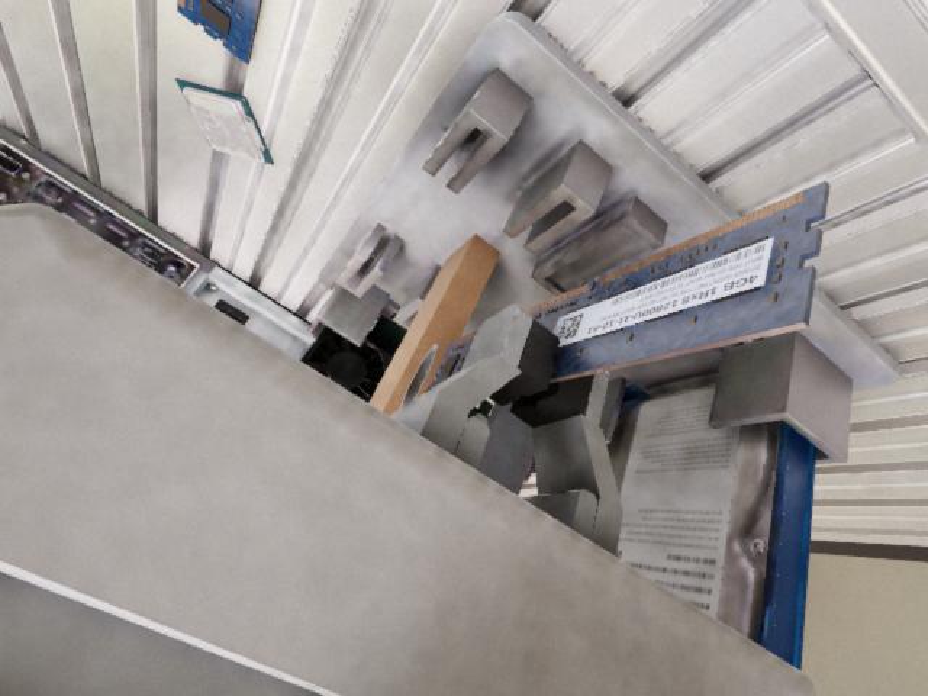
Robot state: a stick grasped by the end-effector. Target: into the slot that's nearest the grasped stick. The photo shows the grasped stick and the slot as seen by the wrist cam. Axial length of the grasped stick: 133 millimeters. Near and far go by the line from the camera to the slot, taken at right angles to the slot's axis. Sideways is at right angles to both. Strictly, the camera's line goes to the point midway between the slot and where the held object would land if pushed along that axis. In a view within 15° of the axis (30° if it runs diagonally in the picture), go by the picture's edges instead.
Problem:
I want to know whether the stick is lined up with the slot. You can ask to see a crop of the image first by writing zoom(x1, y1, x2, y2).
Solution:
zoom(350, 160, 680, 490)
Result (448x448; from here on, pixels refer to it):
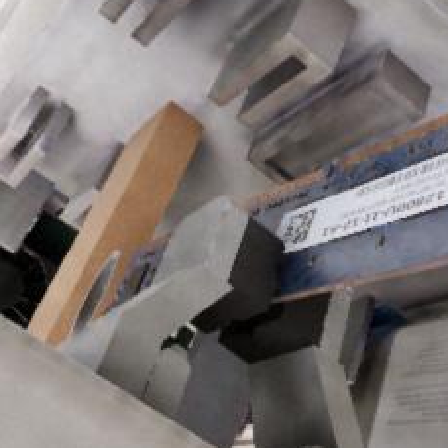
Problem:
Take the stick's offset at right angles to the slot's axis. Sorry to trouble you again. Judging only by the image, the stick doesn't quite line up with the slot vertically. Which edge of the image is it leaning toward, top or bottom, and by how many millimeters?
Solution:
Bottom, 1.3 mm
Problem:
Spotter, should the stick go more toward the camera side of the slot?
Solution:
Yes
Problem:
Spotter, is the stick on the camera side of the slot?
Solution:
No
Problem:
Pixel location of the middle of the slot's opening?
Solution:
(93, 299)
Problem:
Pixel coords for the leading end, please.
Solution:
(116, 293)
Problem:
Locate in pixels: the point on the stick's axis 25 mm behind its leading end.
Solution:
(162, 277)
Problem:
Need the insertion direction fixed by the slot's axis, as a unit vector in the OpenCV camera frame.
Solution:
[-0.48, 0.26, 0.84]
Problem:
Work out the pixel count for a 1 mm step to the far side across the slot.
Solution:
3.2
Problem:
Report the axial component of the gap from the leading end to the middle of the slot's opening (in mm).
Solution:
10.6
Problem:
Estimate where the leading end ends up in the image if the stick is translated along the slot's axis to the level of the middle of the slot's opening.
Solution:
(100, 301)
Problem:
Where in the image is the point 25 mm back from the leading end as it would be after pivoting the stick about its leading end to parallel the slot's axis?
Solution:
(160, 271)
